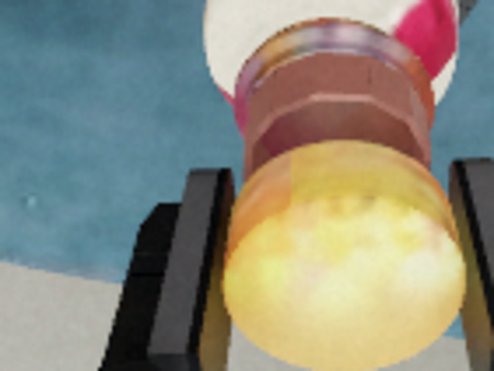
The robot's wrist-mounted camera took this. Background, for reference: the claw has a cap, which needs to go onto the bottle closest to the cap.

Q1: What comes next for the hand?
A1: Tilt the cap's rear end 6 degrees away from the viewer, pivoting on its leading end. Move the cap 0.94 cm toward the viewer. Then slide it straight on.
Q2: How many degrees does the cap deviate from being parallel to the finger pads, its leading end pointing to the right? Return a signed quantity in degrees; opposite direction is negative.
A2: 0
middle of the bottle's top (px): (337, 168)
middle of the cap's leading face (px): (340, 225)
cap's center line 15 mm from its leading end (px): (342, 289)
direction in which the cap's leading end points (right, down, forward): [-0.05, -0.43, 0.90]
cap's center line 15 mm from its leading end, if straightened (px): (344, 296)
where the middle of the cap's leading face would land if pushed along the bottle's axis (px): (340, 206)
